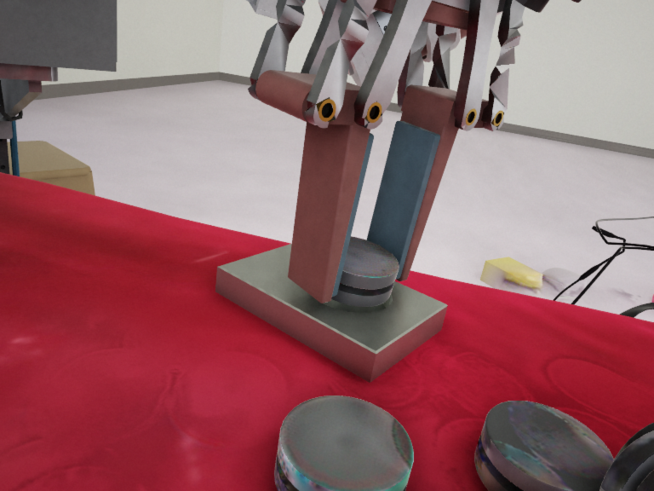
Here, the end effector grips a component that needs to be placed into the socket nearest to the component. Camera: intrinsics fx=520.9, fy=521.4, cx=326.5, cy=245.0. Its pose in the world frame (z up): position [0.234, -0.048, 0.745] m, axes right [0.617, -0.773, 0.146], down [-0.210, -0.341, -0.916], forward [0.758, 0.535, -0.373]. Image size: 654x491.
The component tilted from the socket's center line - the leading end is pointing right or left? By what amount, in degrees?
left, 5°
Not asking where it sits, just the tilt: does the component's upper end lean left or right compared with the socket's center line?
right
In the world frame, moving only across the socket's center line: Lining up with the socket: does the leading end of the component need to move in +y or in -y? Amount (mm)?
-y, 1 mm
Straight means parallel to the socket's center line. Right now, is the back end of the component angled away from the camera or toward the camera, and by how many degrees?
Toward the camera, 3 degrees
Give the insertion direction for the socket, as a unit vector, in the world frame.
[0.00, 0.00, -1.00]
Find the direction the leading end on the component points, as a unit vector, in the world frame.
[0.00, 0.10, -1.00]
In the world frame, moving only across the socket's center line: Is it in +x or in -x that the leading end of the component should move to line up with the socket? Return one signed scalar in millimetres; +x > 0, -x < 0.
0
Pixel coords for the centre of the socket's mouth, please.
[349, 290]
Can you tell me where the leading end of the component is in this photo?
[349, 283]
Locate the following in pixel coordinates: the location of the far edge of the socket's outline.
[352, 272]
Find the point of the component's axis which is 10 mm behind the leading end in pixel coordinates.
[355, 261]
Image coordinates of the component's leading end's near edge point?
[345, 304]
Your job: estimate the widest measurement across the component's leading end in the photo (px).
84 px
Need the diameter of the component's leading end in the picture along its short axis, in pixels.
41 px
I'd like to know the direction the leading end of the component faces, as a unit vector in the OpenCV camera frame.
[-0.22, 0.88, 0.43]
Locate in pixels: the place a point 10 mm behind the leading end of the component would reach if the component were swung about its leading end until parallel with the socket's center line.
[353, 260]
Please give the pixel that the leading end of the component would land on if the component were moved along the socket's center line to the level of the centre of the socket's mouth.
[348, 289]
